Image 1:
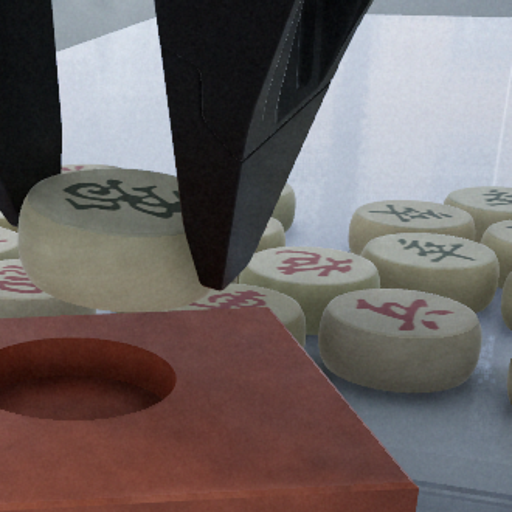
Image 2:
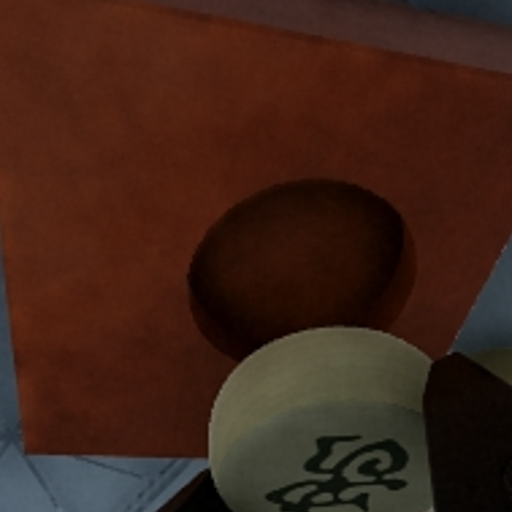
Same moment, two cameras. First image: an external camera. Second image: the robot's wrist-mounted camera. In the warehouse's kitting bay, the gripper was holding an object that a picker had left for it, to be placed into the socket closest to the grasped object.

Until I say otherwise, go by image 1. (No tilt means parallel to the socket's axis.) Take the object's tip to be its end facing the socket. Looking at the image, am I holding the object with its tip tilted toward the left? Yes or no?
Yes

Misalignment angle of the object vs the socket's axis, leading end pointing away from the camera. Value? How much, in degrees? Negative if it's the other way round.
5

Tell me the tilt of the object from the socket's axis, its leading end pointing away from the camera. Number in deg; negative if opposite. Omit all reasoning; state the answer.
5

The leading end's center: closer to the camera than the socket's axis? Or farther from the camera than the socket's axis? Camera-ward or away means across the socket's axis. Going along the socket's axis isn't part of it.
farther
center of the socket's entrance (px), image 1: [72, 375]
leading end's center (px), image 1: [120, 270]
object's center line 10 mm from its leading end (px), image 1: [124, 217]
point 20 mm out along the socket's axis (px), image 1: [72, 269]
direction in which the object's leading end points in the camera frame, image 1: [-0.03, 0.88, 0.48]
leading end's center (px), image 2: [329, 409]
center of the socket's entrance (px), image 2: [303, 288]
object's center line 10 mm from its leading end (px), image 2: [335, 462]
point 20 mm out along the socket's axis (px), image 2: [326, 374]
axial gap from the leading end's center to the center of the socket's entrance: 18.3 mm
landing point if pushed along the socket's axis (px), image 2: [309, 332]
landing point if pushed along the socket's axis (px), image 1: [118, 365]
